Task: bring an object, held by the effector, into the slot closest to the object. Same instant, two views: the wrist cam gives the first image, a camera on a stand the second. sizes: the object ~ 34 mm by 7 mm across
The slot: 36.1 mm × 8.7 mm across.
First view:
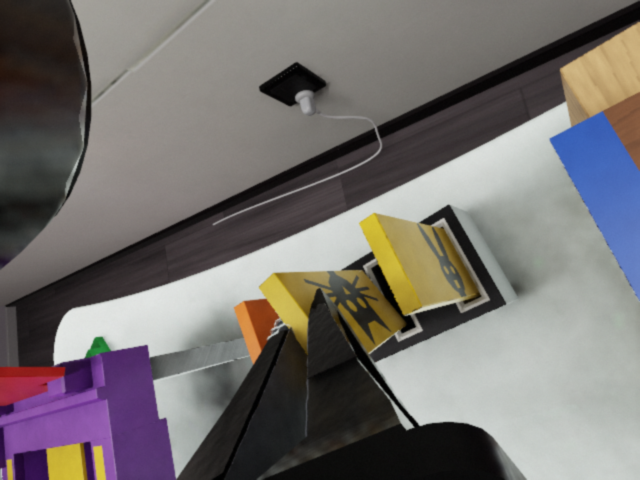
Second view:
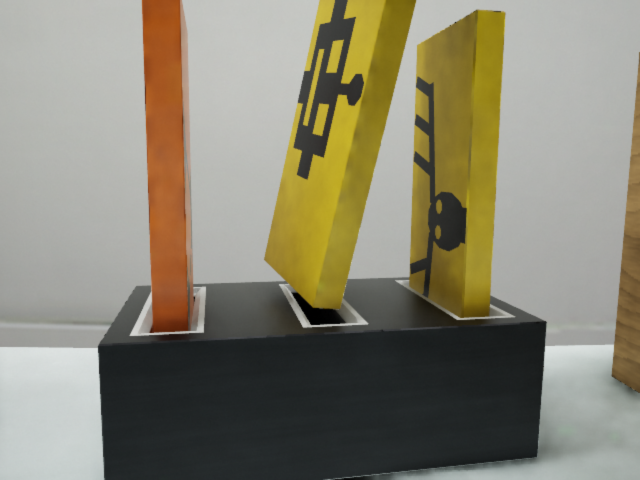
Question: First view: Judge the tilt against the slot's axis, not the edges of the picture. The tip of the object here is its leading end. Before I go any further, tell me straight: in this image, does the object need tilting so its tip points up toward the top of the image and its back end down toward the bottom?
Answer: No
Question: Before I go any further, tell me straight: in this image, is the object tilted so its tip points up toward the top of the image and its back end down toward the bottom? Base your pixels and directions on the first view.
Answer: Yes
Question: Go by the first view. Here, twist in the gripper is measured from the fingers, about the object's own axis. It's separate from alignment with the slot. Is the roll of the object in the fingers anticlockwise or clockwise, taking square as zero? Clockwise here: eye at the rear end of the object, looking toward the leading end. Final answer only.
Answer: Anticlockwise
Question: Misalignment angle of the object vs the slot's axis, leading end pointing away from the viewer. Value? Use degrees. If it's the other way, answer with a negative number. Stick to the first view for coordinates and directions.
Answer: 13
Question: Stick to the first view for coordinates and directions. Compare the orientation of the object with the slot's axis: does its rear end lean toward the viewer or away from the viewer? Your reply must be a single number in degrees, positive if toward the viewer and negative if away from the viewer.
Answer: 13
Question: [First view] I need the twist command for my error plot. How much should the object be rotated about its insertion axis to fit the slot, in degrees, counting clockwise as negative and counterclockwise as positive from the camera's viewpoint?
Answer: -13°
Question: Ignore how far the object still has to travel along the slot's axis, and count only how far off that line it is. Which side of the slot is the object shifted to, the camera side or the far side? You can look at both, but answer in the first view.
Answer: The far side, 4.7 mm.
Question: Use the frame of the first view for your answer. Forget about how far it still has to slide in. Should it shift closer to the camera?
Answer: Yes
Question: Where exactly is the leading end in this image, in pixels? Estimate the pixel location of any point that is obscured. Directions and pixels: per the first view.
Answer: [378, 300]
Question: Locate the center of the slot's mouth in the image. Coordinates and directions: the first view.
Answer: [391, 296]
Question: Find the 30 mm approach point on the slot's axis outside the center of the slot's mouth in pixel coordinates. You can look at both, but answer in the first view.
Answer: [361, 301]
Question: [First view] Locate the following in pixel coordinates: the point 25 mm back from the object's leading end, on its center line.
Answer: [365, 305]
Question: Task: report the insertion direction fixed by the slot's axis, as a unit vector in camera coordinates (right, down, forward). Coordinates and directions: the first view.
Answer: [0.57, 0.05, 0.82]
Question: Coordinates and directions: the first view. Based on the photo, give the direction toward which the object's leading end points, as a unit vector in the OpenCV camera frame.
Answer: [0.37, 0.06, 0.93]
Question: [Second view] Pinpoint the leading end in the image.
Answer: [298, 282]
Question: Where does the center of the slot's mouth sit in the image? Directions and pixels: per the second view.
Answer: [317, 301]
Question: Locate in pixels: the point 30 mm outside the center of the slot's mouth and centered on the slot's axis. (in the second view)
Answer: [318, 178]
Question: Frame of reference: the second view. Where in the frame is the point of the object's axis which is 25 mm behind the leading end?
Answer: [320, 182]
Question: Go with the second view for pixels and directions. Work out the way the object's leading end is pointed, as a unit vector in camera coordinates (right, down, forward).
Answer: [-0.22, 0.96, 0.19]
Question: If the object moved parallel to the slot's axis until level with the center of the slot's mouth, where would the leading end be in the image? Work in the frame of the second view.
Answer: [297, 301]
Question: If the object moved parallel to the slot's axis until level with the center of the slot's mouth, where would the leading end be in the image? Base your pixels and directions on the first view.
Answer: [383, 299]
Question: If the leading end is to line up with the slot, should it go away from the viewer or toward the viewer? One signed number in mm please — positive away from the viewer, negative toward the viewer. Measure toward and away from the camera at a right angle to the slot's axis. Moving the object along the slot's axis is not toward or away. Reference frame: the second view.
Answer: 0.3
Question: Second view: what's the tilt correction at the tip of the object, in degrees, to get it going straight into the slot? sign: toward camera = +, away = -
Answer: +4°
